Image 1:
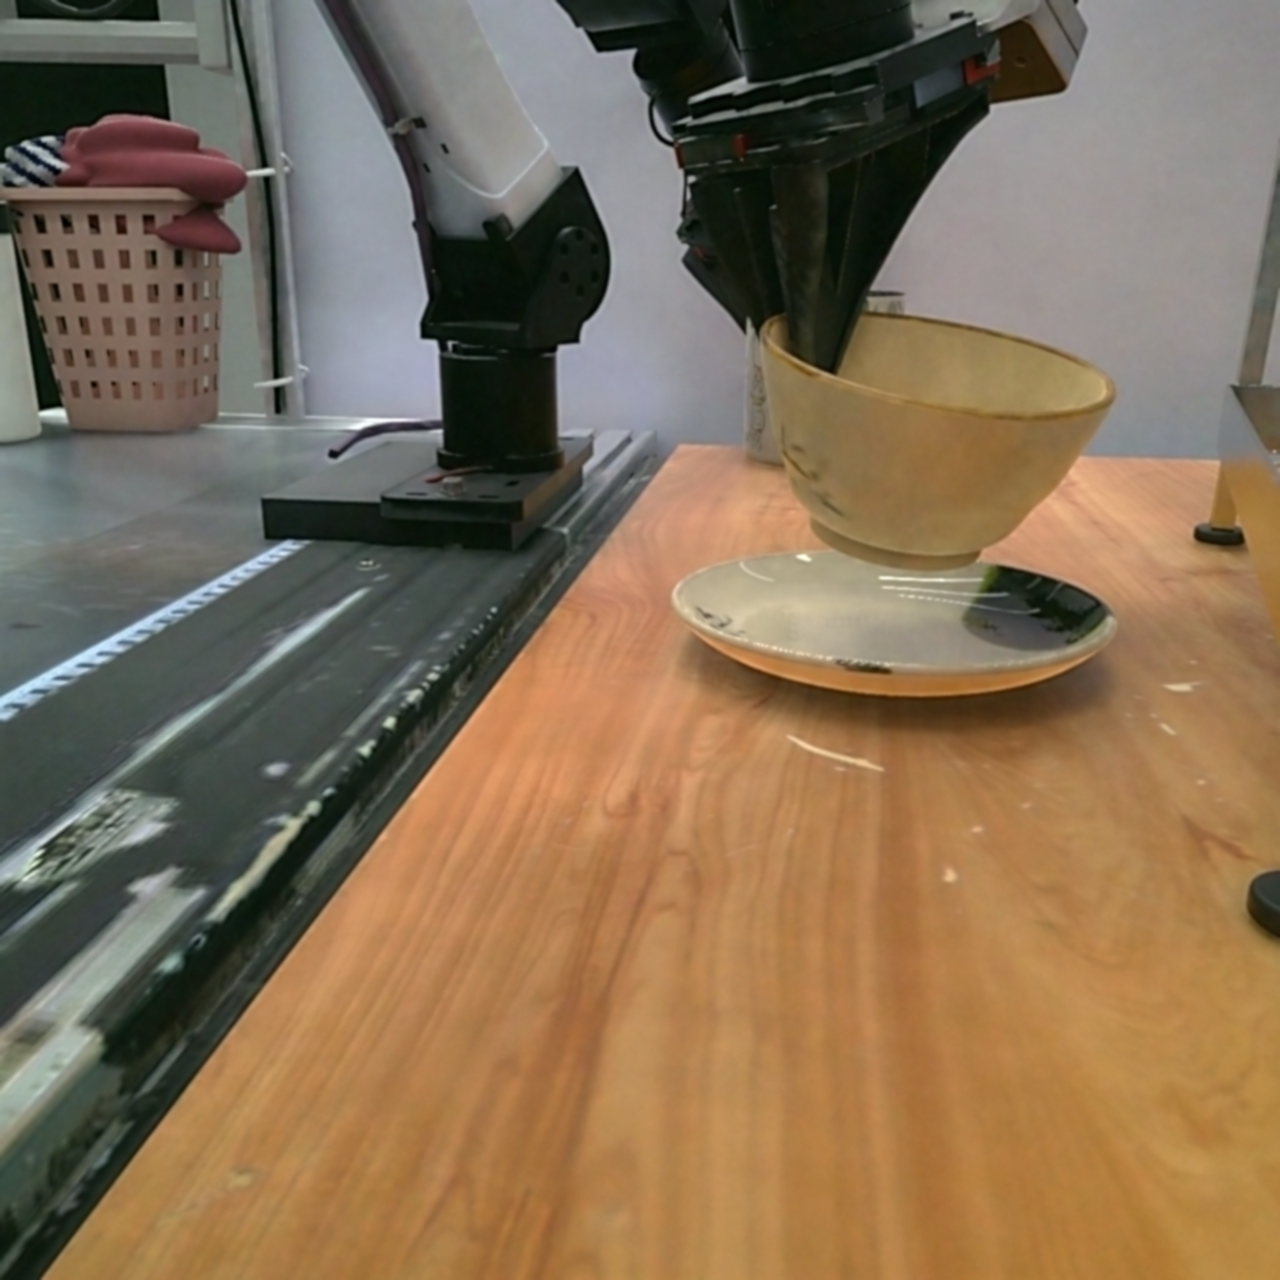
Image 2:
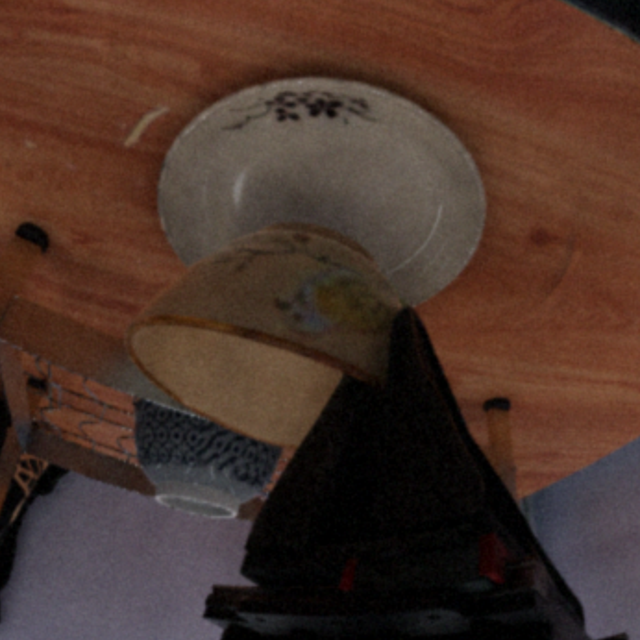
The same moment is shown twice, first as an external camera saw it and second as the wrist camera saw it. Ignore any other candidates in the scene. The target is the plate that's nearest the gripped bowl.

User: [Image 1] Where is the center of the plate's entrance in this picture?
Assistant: [886, 601]
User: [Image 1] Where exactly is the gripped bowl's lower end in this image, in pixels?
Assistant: [893, 536]
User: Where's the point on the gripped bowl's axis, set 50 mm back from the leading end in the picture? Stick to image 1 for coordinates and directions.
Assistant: [924, 394]
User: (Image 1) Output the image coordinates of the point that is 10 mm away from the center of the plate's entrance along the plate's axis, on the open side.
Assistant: [888, 573]
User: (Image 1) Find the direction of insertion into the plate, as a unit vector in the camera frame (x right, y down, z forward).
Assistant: [-0.01, 0.95, 0.31]
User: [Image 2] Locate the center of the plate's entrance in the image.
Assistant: [321, 229]
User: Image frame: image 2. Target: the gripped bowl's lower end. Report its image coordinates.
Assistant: [313, 268]
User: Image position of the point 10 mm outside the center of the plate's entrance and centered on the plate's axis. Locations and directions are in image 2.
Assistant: [320, 245]
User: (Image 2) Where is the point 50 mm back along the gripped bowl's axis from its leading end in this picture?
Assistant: [279, 374]
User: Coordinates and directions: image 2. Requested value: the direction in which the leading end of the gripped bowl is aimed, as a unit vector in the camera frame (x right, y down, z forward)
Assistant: [0.23, -0.73, 0.64]
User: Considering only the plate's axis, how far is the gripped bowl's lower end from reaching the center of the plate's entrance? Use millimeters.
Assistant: 23.6 mm
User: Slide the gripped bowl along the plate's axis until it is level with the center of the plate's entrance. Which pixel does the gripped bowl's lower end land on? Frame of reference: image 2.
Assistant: [318, 229]
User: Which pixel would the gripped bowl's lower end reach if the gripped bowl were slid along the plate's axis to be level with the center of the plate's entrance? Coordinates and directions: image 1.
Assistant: [889, 602]
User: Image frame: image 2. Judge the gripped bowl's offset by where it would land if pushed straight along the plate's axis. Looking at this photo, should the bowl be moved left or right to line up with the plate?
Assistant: It should be moved right.
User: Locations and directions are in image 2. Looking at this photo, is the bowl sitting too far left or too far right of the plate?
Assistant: It's sitting too far left.
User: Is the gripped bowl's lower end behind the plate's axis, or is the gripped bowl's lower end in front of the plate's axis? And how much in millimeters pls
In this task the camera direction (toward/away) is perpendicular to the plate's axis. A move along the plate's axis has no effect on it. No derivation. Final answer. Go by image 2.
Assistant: Behind, 0.4 mm
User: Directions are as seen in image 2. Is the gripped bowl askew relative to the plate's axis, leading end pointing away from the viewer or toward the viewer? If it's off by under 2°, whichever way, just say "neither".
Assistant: Toward
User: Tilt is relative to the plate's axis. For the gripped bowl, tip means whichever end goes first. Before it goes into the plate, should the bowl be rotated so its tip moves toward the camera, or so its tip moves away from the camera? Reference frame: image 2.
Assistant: It should be rotated so its tip moves away from the camera.
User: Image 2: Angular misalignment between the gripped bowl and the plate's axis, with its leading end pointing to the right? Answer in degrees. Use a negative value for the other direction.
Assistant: 10
